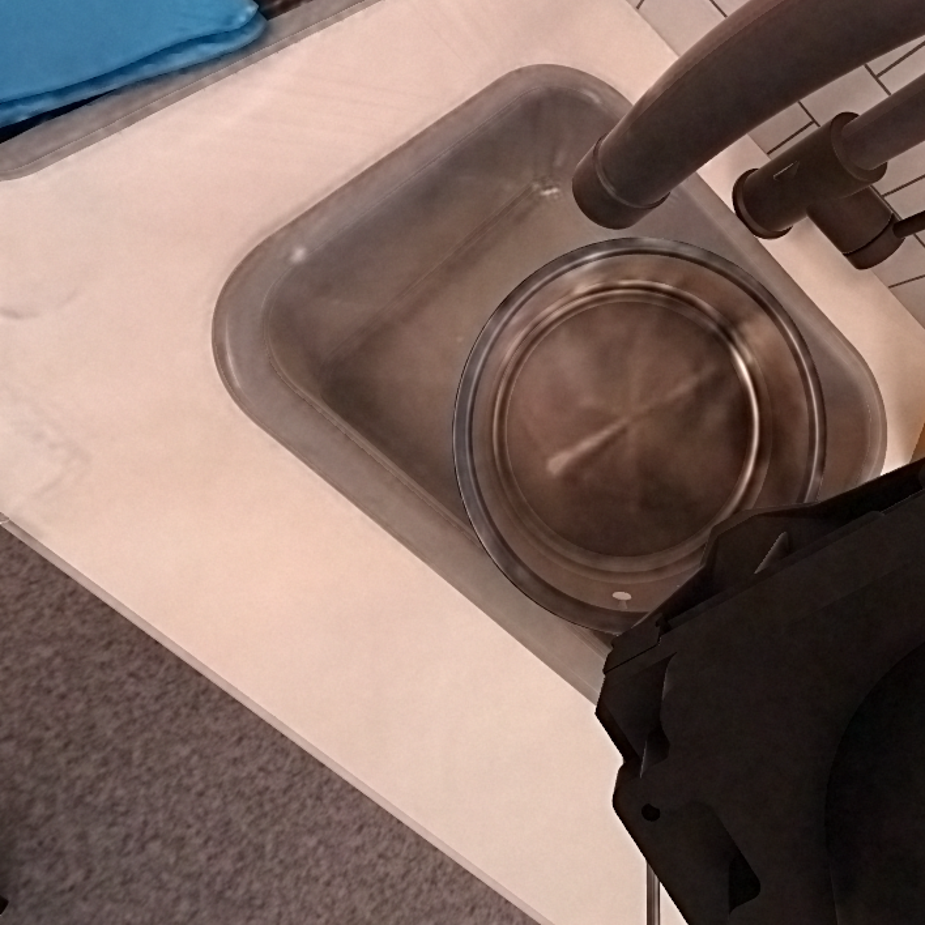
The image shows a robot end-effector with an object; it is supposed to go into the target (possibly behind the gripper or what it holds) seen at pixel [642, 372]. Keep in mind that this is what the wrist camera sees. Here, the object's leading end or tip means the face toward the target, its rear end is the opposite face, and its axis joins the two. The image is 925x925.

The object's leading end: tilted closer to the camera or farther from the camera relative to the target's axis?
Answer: Farther
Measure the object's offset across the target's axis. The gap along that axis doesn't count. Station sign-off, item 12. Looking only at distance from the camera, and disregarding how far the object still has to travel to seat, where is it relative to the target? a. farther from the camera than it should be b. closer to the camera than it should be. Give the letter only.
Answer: b
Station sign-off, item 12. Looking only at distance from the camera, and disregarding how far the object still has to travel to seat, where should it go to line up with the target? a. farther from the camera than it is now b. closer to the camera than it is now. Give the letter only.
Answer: a
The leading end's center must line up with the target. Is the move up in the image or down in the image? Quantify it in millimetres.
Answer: 15 mm up
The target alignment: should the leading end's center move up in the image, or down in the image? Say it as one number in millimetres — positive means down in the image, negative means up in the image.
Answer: -15
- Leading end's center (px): [633, 421]
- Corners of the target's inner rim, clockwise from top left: [206, 321], [568, 58], [894, 402], [736, 774]
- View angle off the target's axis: 28 degrees
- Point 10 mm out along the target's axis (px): [654, 369]
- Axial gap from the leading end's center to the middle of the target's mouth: 37 mm
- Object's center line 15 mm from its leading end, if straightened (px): [655, 417]
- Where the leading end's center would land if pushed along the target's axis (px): [588, 428]
